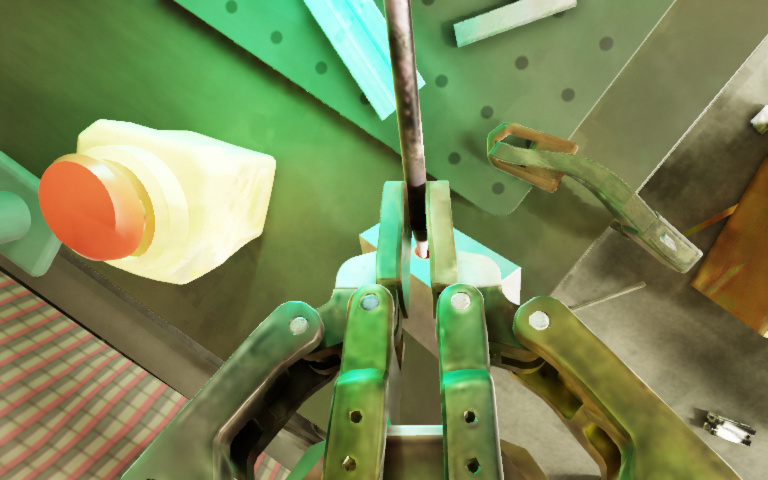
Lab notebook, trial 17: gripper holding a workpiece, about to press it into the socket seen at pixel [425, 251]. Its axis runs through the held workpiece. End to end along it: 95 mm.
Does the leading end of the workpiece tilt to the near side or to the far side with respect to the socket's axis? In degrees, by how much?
Near side, 0.7°

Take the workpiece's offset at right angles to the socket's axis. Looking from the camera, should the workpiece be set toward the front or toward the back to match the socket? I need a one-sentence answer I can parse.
It should be set toward the back.

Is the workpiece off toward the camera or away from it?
toward

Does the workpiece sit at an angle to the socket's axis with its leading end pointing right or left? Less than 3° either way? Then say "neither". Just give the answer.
neither
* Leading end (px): (423,256)
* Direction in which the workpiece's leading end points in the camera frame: [0.13, 0.77, 0.62]
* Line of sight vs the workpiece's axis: 49.2°
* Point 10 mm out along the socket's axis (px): (422,230)
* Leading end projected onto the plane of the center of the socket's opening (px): (424,270)
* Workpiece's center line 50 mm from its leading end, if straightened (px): (407,126)
